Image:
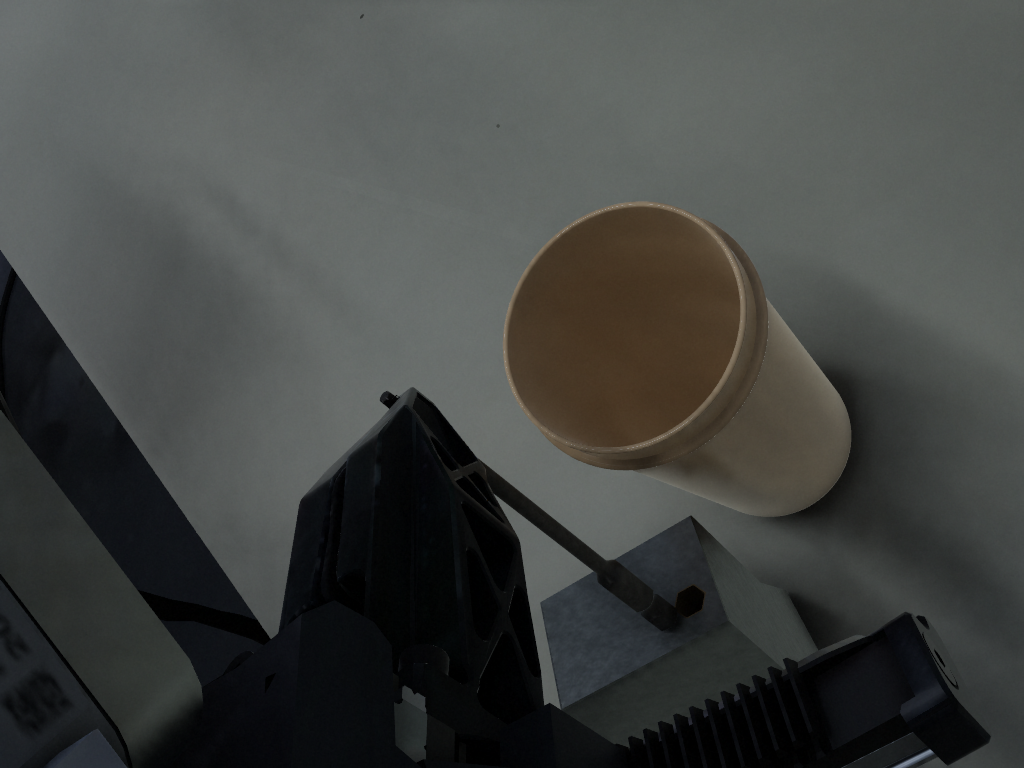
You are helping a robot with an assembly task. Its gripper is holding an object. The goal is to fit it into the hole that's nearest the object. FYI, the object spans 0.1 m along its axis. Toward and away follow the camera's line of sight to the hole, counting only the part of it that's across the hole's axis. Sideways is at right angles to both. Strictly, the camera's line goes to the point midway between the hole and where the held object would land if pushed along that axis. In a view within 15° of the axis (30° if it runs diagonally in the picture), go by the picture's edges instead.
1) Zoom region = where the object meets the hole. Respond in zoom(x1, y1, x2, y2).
zoom(570, 530, 720, 680)
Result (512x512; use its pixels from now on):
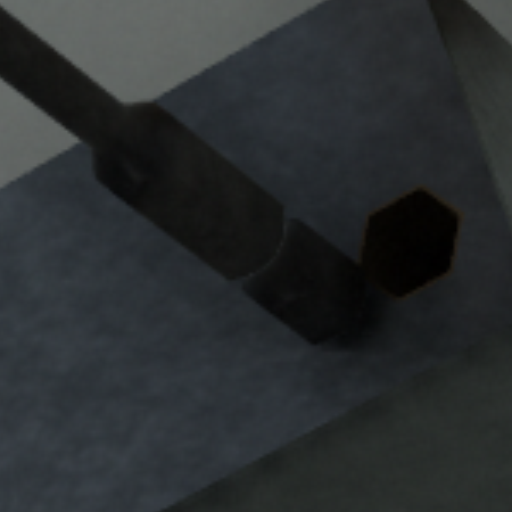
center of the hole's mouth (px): (409, 242)
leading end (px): (330, 302)
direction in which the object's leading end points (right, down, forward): [0.59, 0.53, 0.60]
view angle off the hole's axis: 39 deg
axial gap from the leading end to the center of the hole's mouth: 0.9 mm
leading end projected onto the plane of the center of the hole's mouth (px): (337, 307)
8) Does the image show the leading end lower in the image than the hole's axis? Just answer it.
yes
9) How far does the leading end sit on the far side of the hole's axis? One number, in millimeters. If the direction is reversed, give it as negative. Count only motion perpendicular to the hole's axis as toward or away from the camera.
1.3
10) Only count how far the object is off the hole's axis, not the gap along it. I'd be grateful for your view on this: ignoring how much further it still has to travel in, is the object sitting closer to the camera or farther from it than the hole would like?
farther
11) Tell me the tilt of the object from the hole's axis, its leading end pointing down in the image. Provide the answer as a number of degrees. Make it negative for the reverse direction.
-1
